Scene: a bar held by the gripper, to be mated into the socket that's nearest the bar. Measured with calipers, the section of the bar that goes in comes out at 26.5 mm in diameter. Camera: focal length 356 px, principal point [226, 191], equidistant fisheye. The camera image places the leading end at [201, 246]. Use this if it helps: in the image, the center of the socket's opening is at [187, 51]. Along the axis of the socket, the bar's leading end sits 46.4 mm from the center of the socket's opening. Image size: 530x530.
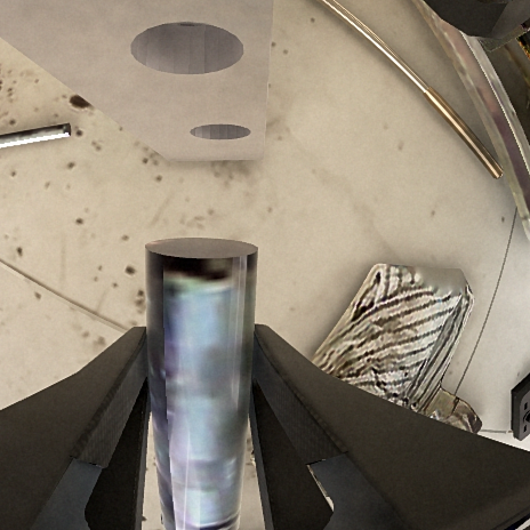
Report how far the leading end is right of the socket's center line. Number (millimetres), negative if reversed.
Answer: +4.2
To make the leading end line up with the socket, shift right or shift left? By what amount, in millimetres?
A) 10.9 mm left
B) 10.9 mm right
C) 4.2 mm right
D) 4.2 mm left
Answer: D
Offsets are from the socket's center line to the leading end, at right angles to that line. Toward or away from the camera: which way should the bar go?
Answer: Toward the camera
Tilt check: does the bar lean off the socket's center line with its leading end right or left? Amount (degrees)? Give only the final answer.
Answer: 1.1° right
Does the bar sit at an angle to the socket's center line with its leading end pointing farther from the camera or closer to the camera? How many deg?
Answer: 6.9° closer
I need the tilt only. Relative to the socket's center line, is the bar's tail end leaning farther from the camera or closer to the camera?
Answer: farther
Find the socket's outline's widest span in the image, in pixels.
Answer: 113
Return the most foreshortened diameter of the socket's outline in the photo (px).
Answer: 52
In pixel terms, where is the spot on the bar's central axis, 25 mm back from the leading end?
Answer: [200, 342]
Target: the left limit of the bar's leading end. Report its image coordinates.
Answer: [144, 244]
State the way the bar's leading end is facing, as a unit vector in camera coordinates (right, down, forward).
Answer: [0.03, -1.00, -0.03]
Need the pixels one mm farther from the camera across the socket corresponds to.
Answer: 1.9
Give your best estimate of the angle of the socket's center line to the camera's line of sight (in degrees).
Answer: 62.2
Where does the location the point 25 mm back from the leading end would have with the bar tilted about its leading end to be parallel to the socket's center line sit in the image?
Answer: [202, 347]
